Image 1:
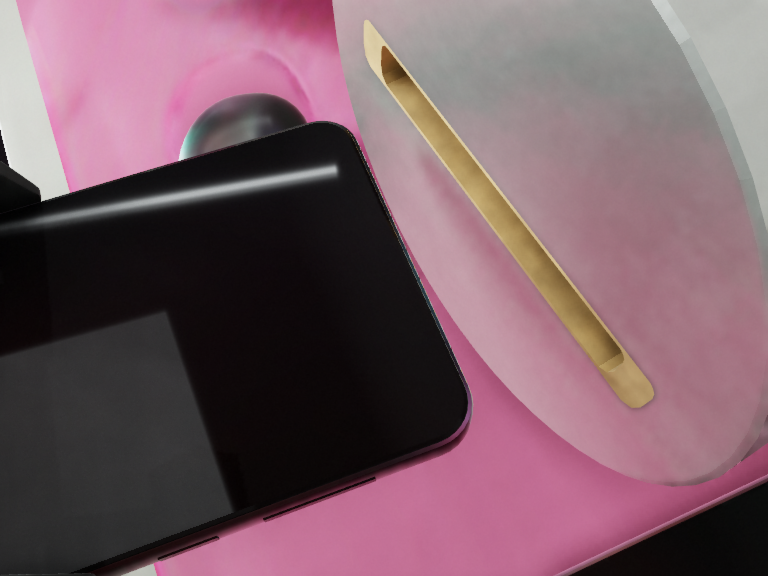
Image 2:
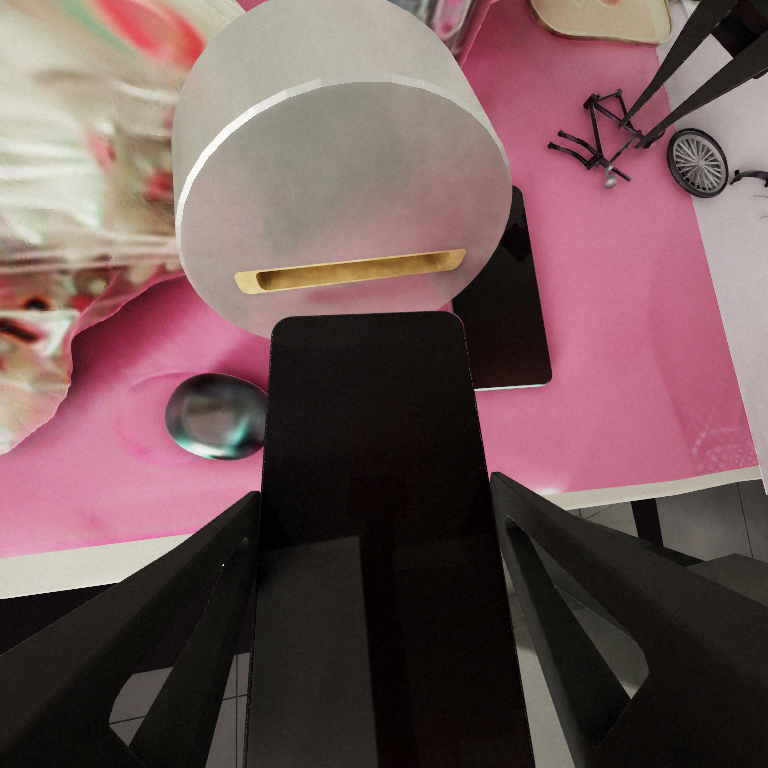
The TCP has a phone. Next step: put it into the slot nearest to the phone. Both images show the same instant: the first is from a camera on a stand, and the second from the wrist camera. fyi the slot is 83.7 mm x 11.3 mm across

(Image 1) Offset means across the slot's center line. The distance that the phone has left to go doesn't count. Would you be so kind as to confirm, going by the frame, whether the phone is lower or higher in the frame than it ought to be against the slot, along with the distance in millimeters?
Lower, 3.2 mm

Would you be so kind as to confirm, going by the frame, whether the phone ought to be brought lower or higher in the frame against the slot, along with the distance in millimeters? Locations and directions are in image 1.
Higher, 3.2 mm

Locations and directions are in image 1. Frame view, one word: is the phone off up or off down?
down

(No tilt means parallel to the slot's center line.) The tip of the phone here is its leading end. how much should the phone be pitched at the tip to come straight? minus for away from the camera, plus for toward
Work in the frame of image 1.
-6°

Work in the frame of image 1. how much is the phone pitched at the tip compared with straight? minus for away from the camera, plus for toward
+6°

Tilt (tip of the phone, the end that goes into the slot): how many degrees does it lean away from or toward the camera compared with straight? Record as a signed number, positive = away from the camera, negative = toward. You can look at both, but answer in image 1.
-6°

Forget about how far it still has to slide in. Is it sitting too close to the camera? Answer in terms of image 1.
No

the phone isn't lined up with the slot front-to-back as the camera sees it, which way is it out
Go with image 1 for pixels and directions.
back, away from the camera

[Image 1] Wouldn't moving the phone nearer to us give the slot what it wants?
Yes

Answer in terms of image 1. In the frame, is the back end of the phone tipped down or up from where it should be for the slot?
up

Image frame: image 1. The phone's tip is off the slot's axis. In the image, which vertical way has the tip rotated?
Down

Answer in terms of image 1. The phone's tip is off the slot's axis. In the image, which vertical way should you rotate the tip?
Up
